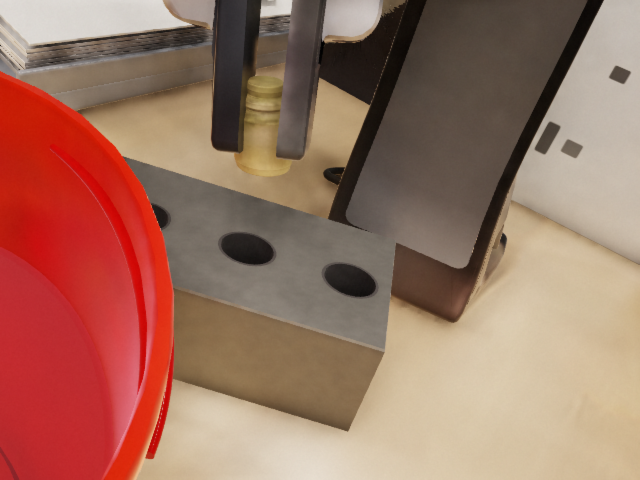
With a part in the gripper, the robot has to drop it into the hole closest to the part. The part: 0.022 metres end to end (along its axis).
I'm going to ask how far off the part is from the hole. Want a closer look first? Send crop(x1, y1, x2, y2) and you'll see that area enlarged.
crop(140, 40, 440, 340)
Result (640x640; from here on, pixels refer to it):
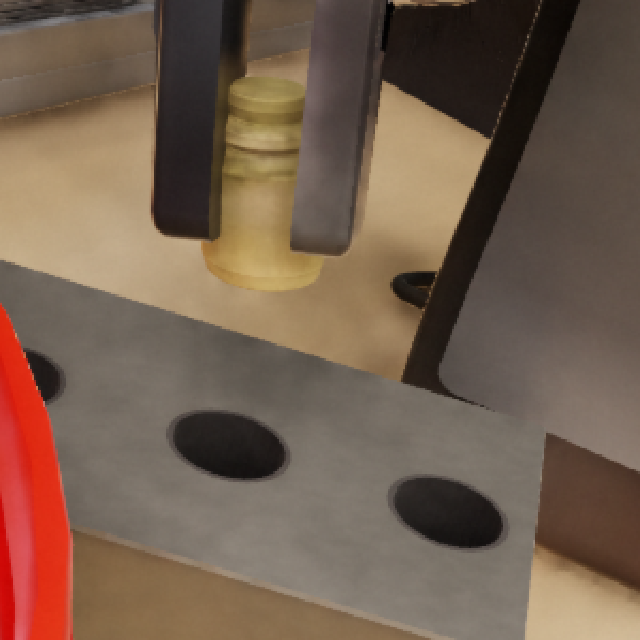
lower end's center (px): (262, 269)
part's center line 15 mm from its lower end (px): (266, 148)
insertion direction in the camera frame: [-0.25, 0.78, 0.58]
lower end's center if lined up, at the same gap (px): (272, 258)
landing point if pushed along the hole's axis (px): (220, 457)
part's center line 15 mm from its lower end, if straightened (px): (288, 155)
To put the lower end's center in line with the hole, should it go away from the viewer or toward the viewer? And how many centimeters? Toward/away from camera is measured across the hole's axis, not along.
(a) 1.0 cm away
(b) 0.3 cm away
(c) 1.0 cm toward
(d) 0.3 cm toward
b
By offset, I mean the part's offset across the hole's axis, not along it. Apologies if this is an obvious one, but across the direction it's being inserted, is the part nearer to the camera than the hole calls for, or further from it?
nearer
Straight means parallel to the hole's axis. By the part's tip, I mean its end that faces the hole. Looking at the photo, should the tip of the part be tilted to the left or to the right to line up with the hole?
To the left.
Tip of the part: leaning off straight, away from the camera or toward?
Toward
